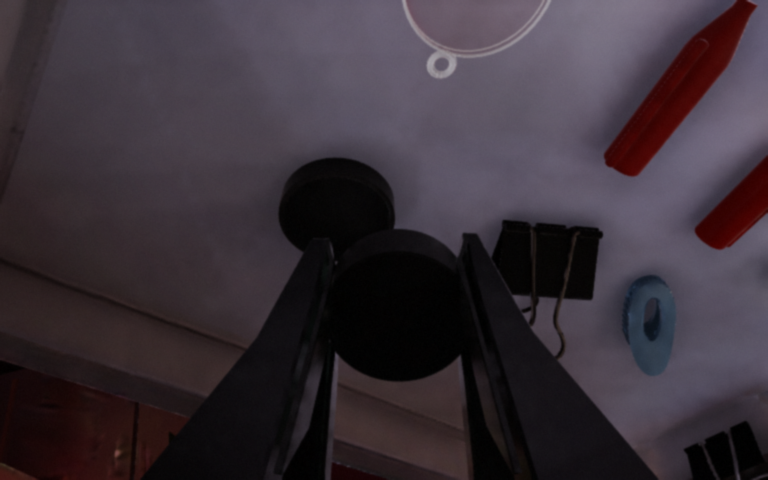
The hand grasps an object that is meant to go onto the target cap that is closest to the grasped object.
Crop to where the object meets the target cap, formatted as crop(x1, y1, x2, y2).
crop(210, 0, 610, 400)
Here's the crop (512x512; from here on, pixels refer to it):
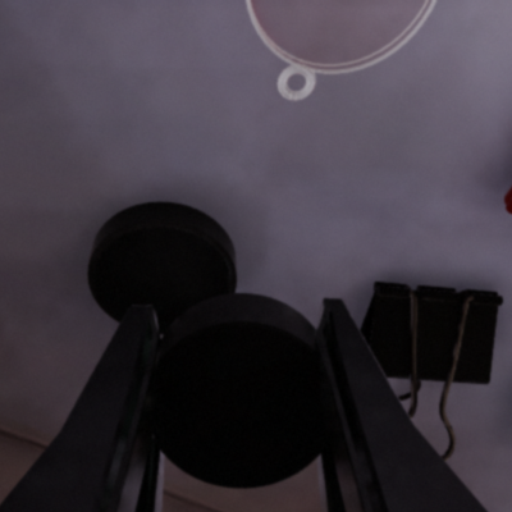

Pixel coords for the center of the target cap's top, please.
(162, 283)

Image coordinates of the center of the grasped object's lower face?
(241, 373)

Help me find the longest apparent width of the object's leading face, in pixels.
174 px

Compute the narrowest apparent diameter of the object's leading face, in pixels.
154 px

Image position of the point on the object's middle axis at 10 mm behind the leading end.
(241, 401)

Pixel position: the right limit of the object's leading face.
(328, 376)

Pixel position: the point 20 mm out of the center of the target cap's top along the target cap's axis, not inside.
(157, 352)

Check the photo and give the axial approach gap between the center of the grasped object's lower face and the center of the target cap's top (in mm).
26.3 mm

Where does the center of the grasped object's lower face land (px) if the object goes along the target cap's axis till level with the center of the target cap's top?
(236, 278)

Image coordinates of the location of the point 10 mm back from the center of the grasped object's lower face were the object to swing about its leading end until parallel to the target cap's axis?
(243, 417)

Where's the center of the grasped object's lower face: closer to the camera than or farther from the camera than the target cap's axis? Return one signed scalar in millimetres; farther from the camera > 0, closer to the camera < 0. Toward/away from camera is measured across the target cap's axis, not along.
-1.5

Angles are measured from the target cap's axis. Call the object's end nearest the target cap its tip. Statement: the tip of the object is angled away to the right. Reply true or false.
true

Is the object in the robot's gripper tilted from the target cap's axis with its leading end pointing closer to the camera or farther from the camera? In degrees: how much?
Farther, 20°

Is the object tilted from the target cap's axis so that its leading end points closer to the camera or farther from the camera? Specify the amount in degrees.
Farther, 20°
